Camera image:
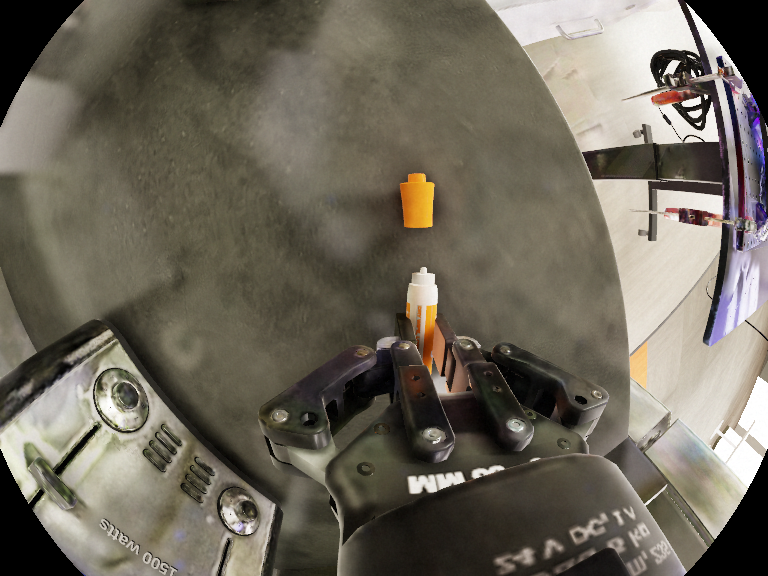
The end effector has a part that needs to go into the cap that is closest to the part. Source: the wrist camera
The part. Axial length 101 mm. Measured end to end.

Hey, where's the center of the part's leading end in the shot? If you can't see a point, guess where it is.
(423, 266)

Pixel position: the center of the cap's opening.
(418, 226)

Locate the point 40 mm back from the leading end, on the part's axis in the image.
(419, 336)

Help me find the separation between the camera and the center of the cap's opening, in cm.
15.9 cm

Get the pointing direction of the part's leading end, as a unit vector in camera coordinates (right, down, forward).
[0.04, -0.99, -0.15]

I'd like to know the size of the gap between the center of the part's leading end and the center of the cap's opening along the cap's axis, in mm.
22.3 mm

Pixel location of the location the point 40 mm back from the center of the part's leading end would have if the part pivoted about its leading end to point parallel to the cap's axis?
(423, 332)

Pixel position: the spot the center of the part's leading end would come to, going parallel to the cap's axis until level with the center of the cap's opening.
(423, 226)

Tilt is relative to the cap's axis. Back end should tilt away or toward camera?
away

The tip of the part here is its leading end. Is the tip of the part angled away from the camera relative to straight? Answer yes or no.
yes

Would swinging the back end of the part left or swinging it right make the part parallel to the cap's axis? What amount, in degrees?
Right, 3.2°

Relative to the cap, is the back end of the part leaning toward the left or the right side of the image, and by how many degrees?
Toward the left side, 3.2 degrees

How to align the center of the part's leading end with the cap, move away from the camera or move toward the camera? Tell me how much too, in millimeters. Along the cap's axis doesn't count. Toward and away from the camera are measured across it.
Hard to tell from this view: probably between 14.0 mm toward and 11.0 mm away. A closer look or another angle would help.
